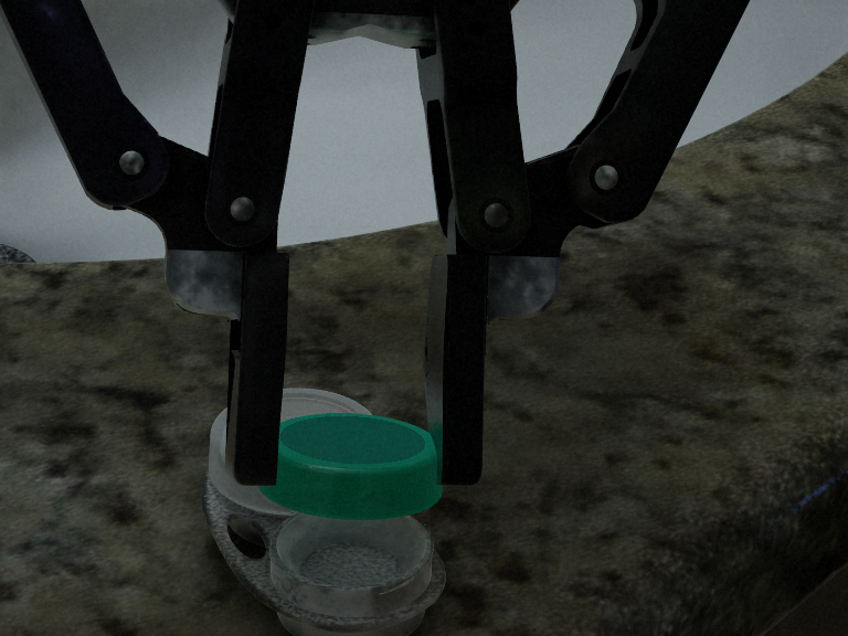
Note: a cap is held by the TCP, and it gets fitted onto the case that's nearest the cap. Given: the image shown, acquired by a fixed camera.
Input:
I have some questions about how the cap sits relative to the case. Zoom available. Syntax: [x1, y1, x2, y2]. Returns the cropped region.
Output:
[160, 336, 460, 636]
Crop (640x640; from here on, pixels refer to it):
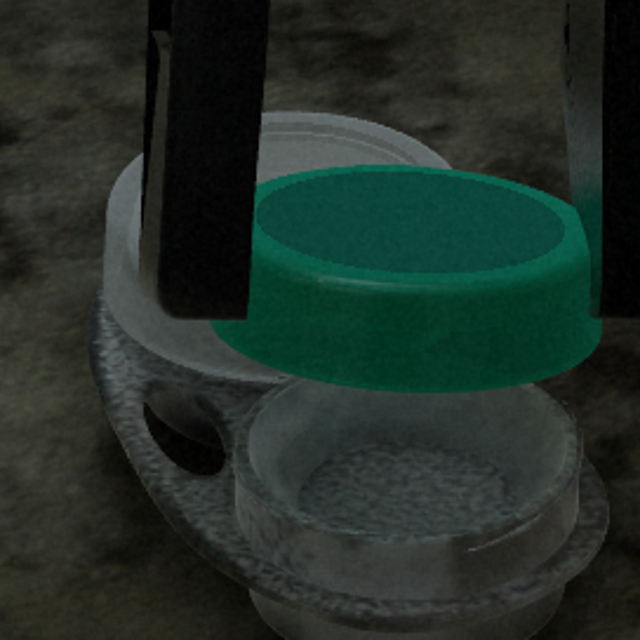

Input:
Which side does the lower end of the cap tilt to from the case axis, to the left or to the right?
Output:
left

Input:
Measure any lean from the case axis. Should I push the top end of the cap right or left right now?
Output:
Left

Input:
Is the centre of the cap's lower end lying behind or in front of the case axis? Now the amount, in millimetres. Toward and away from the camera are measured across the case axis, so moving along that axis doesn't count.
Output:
behind, 1.7 mm

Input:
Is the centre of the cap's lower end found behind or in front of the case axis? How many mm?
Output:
behind, 1.7 mm

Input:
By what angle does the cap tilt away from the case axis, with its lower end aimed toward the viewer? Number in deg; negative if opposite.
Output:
12

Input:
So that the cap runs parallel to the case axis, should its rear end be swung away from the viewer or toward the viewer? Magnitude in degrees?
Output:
toward, 12 degrees
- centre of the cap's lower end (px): (404, 324)
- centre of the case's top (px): (407, 442)
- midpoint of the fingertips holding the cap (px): (410, 307)
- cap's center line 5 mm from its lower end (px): (407, 265)

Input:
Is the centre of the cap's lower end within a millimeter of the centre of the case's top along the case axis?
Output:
no
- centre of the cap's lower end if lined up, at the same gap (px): (407, 336)
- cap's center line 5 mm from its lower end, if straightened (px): (404, 270)
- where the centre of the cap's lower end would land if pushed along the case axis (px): (403, 430)
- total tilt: 13 degrees
